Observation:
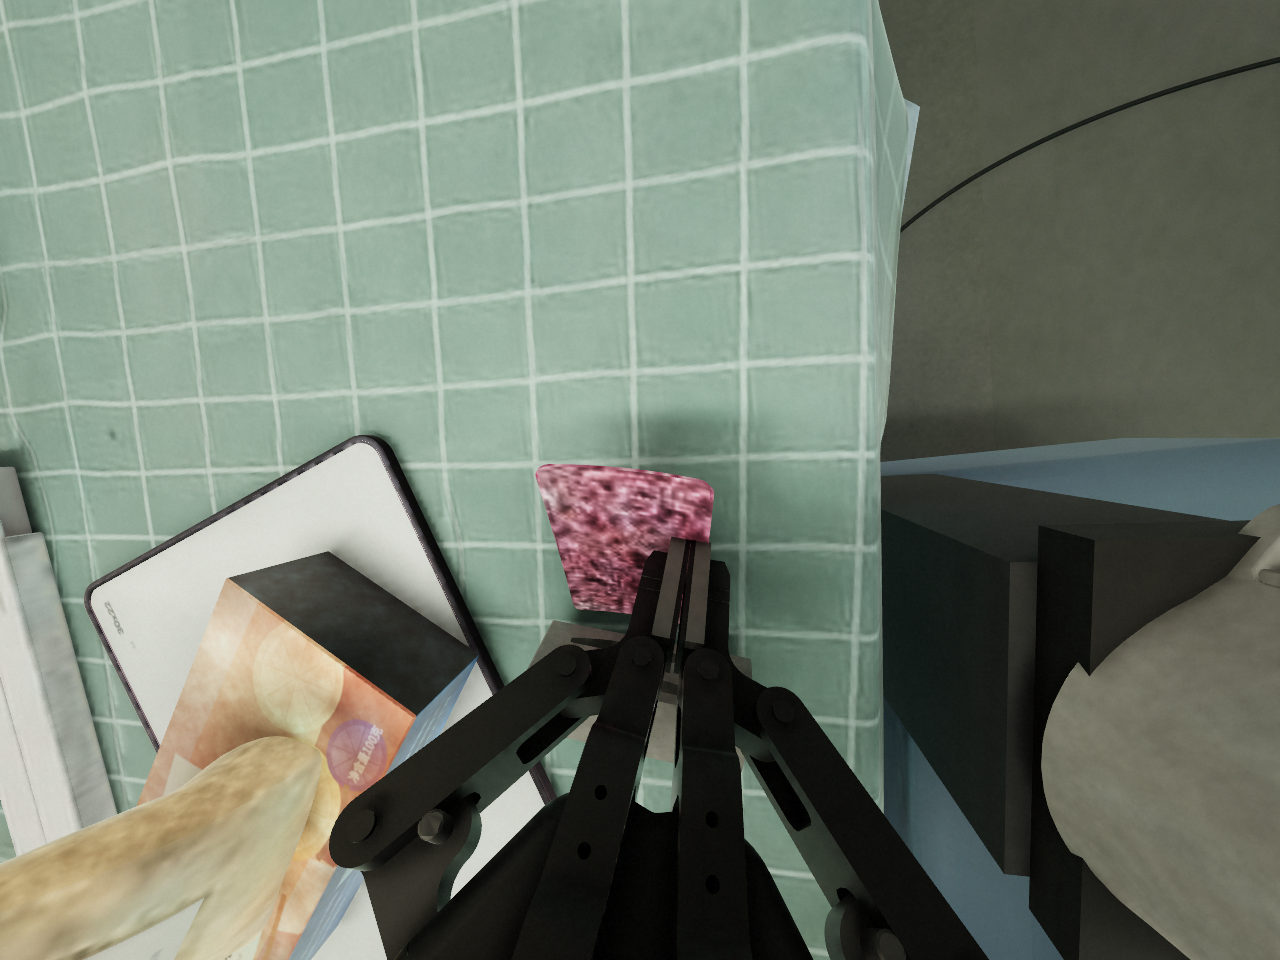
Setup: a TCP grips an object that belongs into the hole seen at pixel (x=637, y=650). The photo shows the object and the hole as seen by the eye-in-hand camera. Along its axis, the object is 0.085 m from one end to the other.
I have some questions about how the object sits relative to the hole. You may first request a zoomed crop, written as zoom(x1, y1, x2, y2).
zoom(510, 410, 860, 760)
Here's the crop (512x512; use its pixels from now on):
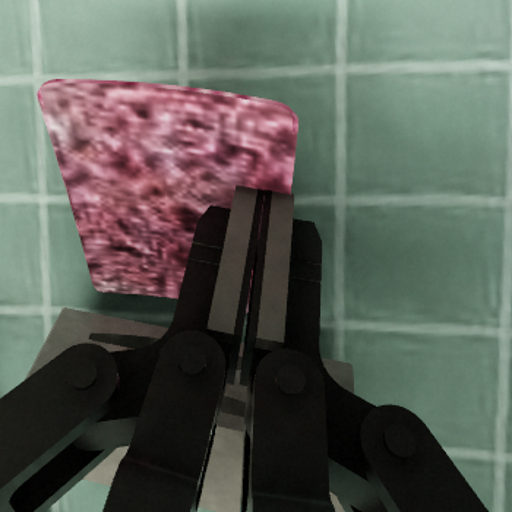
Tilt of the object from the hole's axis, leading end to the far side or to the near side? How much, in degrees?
18° to the far side
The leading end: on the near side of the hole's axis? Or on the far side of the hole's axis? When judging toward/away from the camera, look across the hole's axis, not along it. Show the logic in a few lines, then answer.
Leading end at (184, 301), hole at (186, 351)
Gap along the axis ≈ 6.0 mm
Pushed straight in, it lands at (183, 316)
Its miss has a component of 34.1 px to the far side
Scale that way ≈ 2.64 px/mm
Offset = 34.1 / 2.64 = 12.9 mm
Answer: far side
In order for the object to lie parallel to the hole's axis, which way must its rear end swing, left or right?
right
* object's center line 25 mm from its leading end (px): (179, 255)
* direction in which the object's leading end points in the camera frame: [0.04, 0.73, 0.69]
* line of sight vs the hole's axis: 42°
